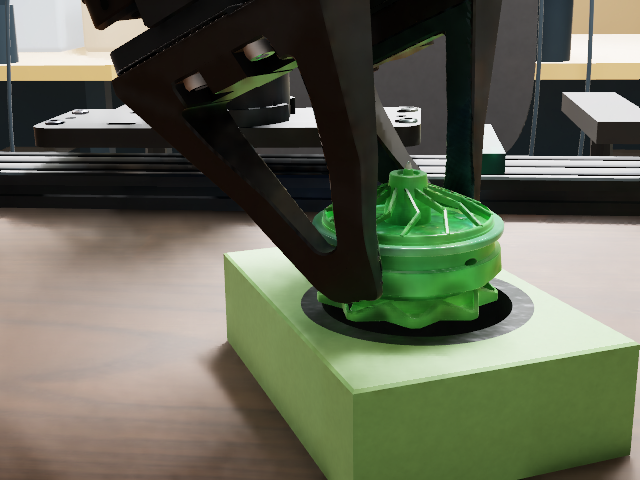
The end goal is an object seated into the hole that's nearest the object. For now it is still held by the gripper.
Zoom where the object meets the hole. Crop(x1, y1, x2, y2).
crop(250, 100, 620, 470)
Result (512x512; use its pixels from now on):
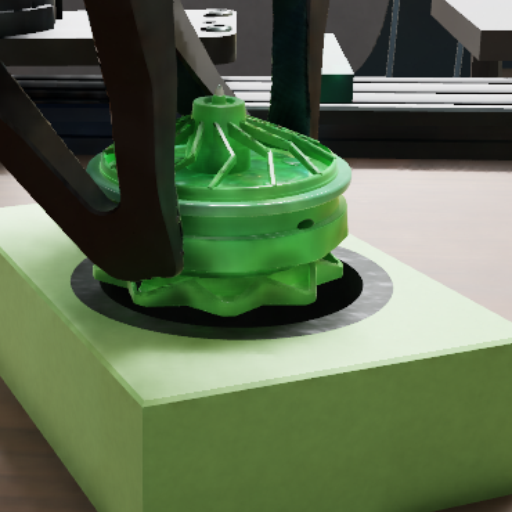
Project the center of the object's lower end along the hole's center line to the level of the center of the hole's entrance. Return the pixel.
[216, 279]
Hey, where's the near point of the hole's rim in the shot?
[229, 327]
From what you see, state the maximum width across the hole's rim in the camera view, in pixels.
263
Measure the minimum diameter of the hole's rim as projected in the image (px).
90
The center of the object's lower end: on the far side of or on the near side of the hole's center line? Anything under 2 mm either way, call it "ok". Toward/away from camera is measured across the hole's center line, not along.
ok
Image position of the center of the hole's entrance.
[229, 278]
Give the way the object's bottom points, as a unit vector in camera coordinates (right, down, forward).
[0.01, 0.96, 0.30]
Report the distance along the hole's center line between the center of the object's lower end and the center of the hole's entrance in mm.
2.1 mm
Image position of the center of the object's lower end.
[216, 269]
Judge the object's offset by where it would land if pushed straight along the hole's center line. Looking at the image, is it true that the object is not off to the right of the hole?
Yes
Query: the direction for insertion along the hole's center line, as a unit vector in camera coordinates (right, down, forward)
[0.01, 0.96, 0.28]
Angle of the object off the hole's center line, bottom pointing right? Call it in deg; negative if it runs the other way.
0
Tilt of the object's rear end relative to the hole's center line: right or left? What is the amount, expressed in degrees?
0°
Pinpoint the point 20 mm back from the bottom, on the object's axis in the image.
[217, 173]
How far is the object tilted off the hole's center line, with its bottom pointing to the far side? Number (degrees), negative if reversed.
1
